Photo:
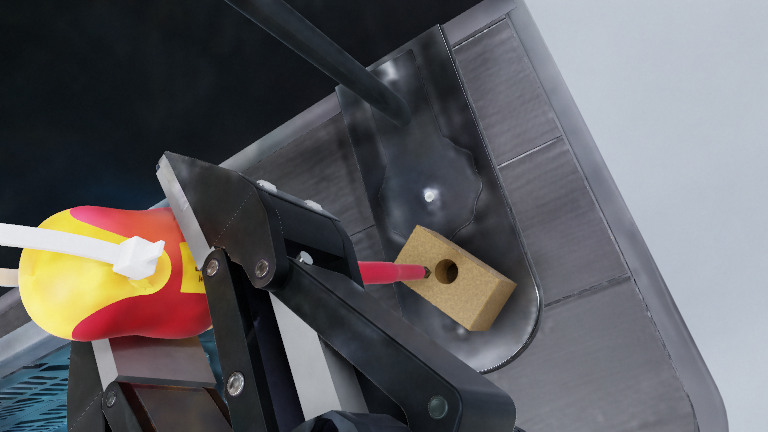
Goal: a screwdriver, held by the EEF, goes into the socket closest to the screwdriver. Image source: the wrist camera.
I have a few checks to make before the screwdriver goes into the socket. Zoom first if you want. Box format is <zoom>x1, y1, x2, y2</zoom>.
<zoom>390, 220, 490, 320</zoom>
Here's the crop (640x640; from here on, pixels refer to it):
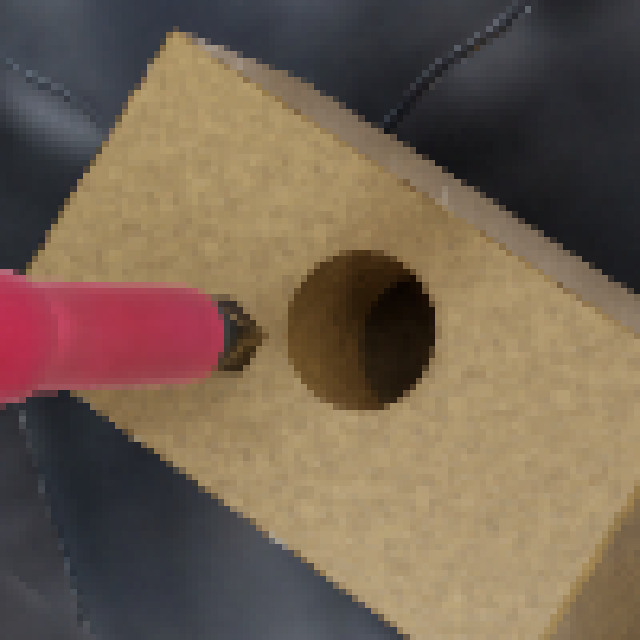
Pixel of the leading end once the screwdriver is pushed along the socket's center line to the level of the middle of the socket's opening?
(262, 336)
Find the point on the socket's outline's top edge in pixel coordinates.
(378, 251)
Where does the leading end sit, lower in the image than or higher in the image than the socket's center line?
Lower
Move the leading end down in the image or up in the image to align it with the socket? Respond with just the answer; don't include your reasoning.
Up
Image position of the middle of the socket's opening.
(360, 330)
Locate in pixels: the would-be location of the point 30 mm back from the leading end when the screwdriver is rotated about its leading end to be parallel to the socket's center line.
(103, 299)
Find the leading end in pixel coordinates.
(259, 335)
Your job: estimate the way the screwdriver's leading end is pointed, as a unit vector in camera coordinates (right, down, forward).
[0.44, 0.08, 0.89]
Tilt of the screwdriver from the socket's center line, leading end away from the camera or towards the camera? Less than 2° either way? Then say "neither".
neither
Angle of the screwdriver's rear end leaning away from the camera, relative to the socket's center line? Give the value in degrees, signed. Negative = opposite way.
-1
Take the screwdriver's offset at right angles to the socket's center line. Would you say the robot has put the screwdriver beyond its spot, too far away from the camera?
Yes
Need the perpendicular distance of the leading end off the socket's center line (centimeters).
0.8 cm
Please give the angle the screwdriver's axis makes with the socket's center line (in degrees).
5°
